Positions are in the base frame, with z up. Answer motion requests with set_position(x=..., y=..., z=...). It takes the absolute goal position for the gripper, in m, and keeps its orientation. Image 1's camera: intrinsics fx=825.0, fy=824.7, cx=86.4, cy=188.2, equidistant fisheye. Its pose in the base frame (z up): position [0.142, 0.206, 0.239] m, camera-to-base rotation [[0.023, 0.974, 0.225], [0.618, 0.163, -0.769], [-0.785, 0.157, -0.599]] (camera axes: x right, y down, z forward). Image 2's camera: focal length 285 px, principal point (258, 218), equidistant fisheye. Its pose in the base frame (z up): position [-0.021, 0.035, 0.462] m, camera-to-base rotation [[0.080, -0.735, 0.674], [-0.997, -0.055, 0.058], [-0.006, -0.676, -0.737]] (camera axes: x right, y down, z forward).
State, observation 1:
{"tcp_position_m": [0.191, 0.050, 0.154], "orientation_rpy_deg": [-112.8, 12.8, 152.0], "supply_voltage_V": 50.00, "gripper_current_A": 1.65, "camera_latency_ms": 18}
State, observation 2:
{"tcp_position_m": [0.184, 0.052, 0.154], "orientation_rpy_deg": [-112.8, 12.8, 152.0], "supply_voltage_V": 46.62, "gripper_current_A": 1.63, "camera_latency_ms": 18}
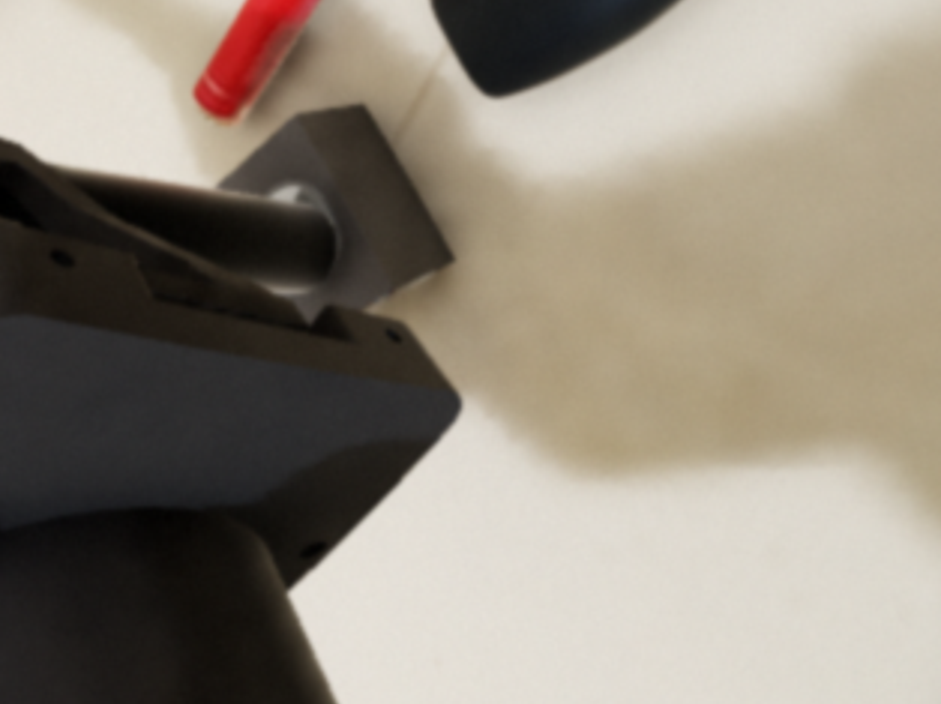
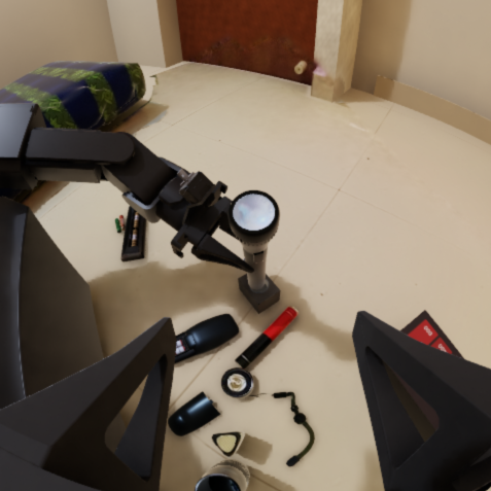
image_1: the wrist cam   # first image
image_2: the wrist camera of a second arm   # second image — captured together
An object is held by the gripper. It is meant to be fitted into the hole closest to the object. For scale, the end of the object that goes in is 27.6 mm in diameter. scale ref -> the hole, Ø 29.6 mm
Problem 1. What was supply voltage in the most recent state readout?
46.62 V
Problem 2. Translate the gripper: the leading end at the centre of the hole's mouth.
set_position(x=0.181, y=0.047, z=0.150)
